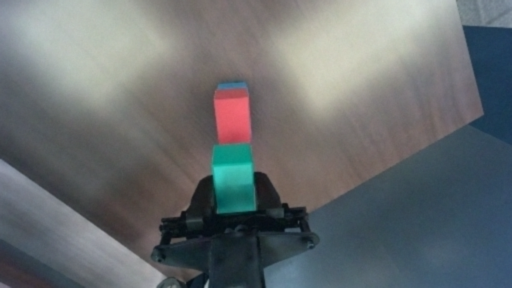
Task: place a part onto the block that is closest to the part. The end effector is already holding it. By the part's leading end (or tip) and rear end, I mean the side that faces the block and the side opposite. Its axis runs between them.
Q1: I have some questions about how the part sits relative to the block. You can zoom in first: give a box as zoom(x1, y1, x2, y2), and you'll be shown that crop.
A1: zoom(140, 40, 350, 250)
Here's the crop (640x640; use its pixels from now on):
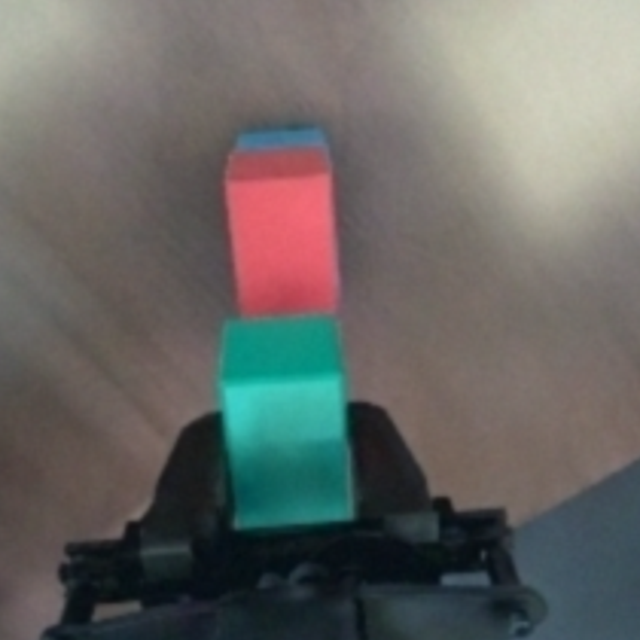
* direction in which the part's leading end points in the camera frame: [-0.09, -0.53, 0.84]
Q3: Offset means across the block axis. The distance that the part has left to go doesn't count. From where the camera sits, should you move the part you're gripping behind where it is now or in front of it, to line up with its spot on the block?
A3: In front
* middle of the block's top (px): (286, 278)
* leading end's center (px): (287, 404)
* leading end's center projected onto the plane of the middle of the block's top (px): (287, 371)
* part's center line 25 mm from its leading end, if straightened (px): (289, 458)
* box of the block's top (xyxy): [223, 173, 342, 372]
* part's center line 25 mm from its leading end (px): (289, 465)
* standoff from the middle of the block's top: 18 mm
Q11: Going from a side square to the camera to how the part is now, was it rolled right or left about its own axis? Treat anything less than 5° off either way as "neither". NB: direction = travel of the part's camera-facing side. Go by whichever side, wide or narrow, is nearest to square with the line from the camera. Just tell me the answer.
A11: neither
